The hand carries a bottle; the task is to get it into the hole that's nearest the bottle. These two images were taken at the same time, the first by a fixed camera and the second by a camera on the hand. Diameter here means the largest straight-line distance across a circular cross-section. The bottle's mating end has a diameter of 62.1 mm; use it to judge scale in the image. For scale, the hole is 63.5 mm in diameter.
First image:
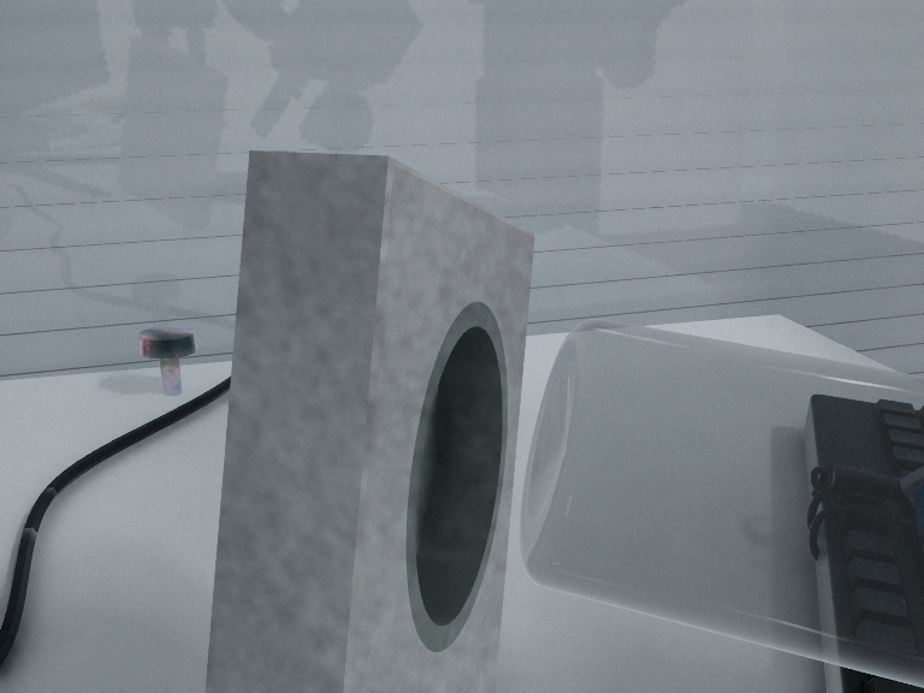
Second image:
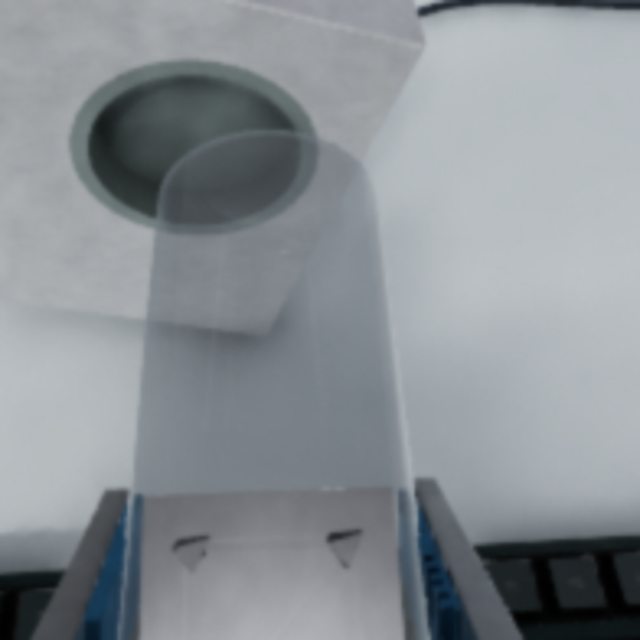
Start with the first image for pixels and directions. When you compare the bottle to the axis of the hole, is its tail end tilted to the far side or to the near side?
Far side
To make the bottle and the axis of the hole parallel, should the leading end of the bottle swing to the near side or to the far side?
Far side
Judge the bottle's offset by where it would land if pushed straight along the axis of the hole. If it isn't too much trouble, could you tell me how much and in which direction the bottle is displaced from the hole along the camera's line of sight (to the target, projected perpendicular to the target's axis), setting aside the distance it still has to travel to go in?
20 mm away from the camera
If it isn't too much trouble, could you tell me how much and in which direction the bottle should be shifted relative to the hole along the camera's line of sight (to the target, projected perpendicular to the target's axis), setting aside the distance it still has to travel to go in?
20 mm toward the camera
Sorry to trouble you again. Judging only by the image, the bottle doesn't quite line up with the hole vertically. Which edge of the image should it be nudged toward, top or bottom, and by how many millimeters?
Bottom, 8 mm
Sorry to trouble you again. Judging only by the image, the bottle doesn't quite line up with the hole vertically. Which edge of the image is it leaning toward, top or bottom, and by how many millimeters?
Top, 8 mm
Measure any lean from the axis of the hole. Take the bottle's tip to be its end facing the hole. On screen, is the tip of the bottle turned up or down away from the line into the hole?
up
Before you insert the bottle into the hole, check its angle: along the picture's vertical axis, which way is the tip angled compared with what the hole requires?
Up
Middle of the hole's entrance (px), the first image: [464, 474]
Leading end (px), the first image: [549, 446]
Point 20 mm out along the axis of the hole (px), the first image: [556, 485]
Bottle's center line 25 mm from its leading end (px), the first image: [658, 470]
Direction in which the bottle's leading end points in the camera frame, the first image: [-0.95, -0.19, 0.26]
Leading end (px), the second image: [267, 191]
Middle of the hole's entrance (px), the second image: [195, 157]
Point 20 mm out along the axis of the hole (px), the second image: [193, 207]
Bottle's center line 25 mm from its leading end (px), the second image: [268, 265]
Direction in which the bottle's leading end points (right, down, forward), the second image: [-0.02, -0.80, 0.61]
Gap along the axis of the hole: 0.014 m
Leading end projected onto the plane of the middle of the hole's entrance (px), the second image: [266, 157]
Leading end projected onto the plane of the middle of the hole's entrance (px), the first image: [490, 439]
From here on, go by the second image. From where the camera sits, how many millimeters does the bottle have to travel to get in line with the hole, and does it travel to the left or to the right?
21 mm, to the left
